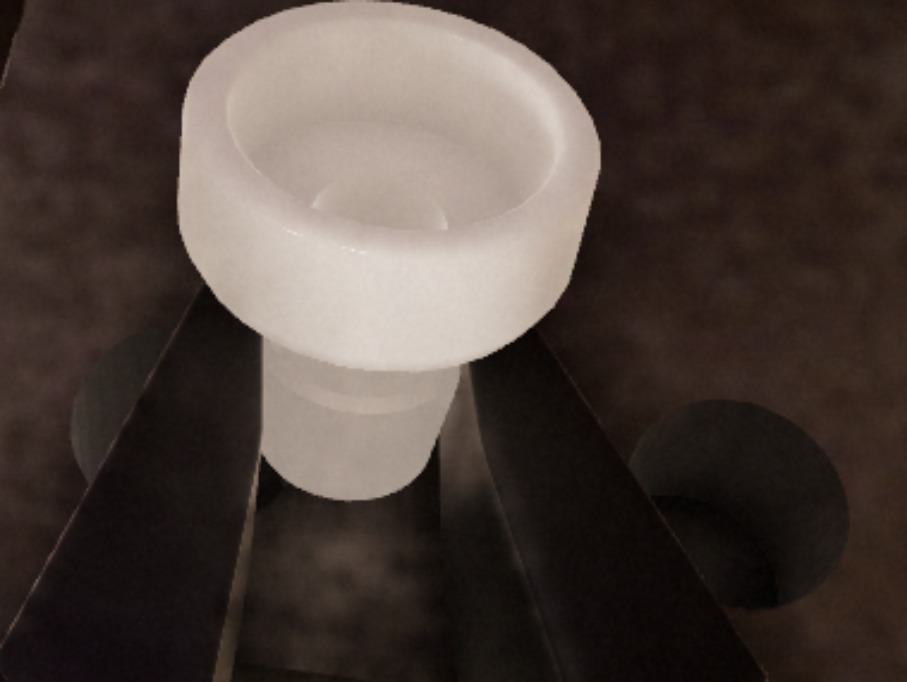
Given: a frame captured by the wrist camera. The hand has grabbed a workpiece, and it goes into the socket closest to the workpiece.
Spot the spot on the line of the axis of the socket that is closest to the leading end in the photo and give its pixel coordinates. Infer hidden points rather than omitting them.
(190, 404)
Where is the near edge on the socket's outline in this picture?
(174, 531)
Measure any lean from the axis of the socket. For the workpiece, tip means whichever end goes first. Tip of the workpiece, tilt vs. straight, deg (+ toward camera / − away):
16°
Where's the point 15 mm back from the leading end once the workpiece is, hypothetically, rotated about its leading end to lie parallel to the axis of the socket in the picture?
(365, 331)
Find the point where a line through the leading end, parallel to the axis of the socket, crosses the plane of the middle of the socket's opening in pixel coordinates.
(340, 457)
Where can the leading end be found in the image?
(343, 439)
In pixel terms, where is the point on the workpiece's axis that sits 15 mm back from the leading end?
(369, 281)
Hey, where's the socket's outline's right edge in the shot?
(306, 435)
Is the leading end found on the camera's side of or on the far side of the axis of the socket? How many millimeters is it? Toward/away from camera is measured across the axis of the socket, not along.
1 mm to the camera's side
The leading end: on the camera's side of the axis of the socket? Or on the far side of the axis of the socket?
Camera's side
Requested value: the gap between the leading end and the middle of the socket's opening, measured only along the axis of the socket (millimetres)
3
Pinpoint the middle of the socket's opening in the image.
(189, 423)
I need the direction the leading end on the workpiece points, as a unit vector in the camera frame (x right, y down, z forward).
[-0.14, 0.72, 0.68]
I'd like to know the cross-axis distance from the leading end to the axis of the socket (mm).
11
